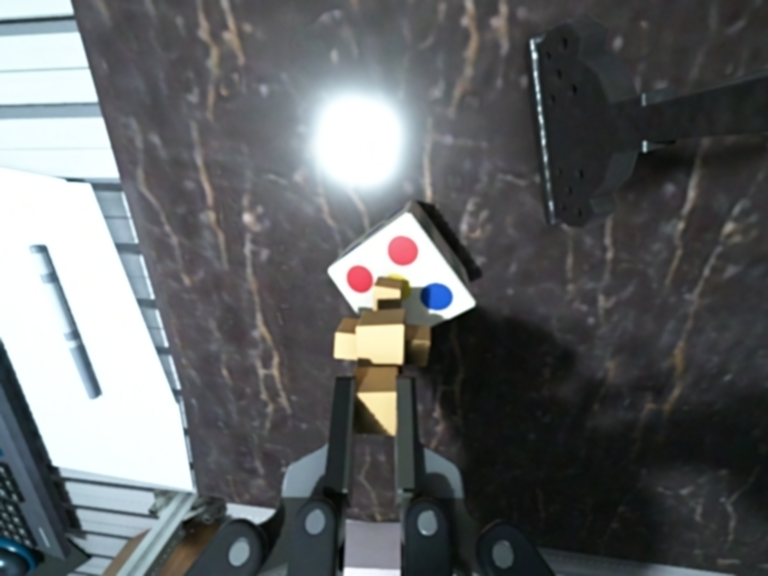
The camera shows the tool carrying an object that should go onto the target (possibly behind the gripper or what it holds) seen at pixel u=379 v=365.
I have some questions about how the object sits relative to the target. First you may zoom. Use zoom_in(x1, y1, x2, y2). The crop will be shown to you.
zoom_in(280, 290, 470, 480)
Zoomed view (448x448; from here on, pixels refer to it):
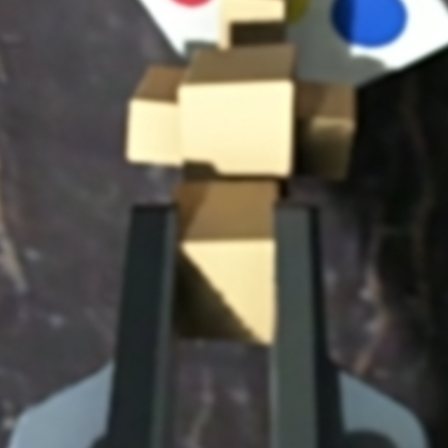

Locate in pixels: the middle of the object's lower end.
(225, 229)

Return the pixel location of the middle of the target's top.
(235, 177)

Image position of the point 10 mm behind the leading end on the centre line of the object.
(223, 273)

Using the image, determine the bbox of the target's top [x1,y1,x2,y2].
[178, 82, 292, 266]

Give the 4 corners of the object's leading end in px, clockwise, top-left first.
(168, 181), (277, 178), (280, 274), (178, 276)

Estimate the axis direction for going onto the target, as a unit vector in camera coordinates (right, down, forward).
[0.13, -0.36, 0.92]

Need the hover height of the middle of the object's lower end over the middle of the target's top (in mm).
2.4 mm

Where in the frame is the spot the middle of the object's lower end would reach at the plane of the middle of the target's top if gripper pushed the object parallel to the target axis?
(228, 220)

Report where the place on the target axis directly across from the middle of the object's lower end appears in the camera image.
(233, 186)

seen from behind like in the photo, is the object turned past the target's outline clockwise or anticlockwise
anticlockwise

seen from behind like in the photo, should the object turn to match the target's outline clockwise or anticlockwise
clockwise

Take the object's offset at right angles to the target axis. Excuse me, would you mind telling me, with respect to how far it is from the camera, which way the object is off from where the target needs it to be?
Too far from the camera

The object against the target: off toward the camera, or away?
away

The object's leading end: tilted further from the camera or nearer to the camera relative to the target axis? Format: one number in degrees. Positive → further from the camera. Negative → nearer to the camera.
-1

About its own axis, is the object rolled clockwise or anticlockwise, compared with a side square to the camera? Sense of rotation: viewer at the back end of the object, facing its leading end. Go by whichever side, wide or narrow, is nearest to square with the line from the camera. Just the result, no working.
Anticlockwise

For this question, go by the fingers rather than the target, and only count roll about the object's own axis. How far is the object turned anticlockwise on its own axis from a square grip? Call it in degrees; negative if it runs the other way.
3

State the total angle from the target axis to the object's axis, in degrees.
7 deg
